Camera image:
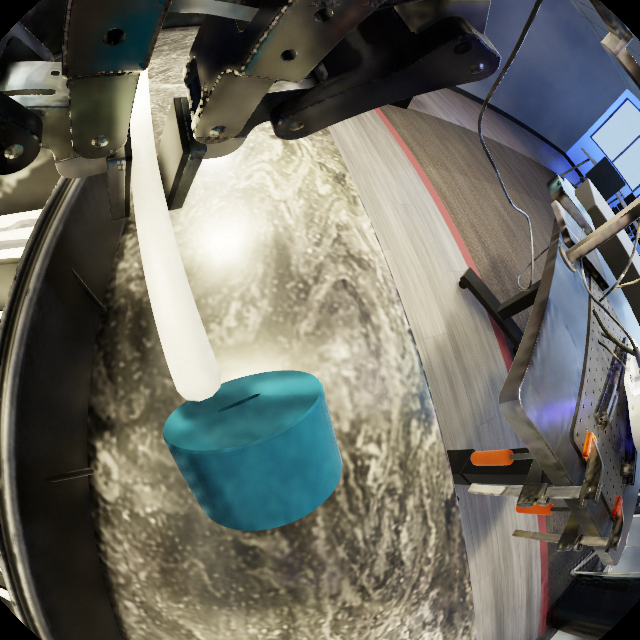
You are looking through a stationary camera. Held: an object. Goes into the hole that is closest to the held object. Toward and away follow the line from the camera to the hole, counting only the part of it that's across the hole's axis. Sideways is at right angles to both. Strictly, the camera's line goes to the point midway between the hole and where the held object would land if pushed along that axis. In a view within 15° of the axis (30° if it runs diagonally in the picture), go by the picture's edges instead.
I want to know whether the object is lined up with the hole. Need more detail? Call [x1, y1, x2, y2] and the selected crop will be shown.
[80, 250, 340, 510]
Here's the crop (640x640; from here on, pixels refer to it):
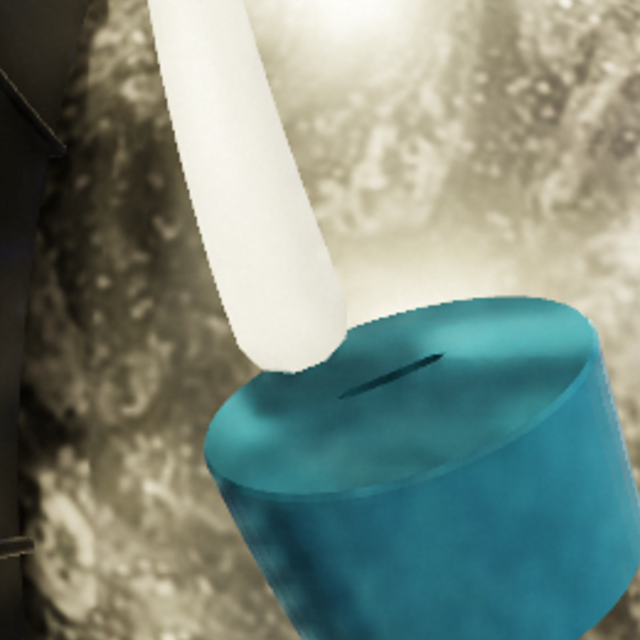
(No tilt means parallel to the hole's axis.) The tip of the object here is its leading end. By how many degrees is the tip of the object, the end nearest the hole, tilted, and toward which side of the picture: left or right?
3° to the right
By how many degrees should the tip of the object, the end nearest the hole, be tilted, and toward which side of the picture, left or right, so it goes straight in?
3° to the left
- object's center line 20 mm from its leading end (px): [242, 188]
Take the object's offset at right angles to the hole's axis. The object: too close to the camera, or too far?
Too close
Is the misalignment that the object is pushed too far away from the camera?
No
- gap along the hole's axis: 5.7 mm
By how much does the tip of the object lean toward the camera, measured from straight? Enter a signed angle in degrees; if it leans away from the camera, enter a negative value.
14°
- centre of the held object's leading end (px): [311, 366]
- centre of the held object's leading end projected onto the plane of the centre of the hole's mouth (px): [329, 413]
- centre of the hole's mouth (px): [393, 375]
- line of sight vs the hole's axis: 68°
